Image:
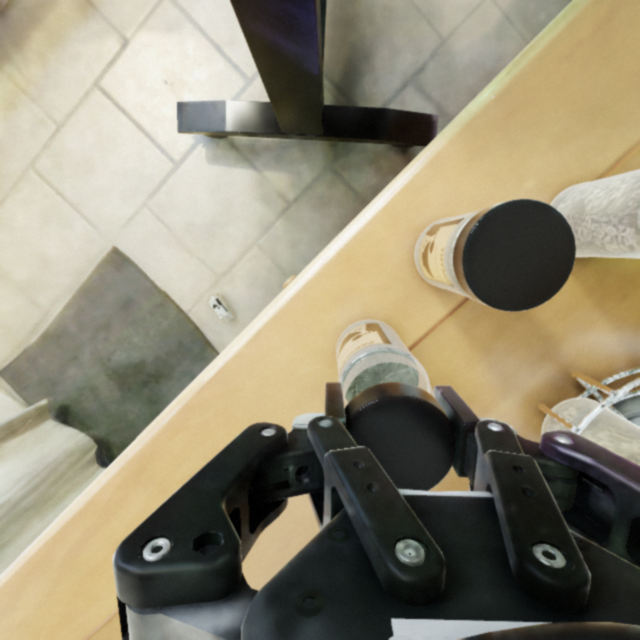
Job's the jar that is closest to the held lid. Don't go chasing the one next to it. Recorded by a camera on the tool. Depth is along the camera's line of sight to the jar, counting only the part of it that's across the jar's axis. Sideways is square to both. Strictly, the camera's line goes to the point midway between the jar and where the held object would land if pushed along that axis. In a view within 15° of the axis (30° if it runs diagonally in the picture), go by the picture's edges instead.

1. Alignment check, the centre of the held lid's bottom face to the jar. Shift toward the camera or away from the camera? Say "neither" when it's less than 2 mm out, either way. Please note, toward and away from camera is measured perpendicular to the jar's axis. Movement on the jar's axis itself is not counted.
Toward
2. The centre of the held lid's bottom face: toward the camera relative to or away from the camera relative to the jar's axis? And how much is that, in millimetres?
5.4 mm away
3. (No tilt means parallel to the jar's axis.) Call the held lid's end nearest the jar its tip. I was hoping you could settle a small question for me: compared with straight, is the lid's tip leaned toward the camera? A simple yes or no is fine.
Yes
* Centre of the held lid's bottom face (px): (392, 432)
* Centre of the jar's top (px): (384, 393)
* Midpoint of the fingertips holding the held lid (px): (385, 402)
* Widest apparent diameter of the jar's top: 92 px
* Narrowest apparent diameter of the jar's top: 85 px
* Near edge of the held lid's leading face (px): (375, 384)
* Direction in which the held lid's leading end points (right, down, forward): [0.03, -0.26, 0.97]
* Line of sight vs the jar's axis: 23.8 degrees
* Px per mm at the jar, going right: 2.1
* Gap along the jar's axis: 26.3 mm
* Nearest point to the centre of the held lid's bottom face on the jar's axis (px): (394, 418)
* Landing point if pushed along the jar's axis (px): (383, 405)
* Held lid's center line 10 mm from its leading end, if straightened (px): (396, 445)
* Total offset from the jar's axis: 6.0 mm
